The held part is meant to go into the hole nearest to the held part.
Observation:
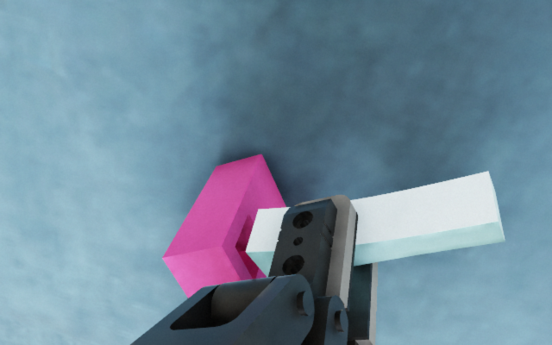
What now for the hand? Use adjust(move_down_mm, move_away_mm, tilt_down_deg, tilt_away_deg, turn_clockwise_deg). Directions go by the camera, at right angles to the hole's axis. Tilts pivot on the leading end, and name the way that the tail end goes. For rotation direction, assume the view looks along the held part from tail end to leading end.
adjust(0.1, 6.5, 0, 7, 11)
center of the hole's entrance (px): (251, 246)
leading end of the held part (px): (263, 244)
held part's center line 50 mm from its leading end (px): (402, 218)
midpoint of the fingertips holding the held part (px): (332, 242)
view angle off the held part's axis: 59°
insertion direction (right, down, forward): [-0.91, 0.23, 0.35]
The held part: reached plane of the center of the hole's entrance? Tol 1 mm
no
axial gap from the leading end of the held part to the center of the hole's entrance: 8.0 mm
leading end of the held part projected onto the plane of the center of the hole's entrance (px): (243, 247)
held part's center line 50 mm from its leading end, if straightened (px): (405, 216)
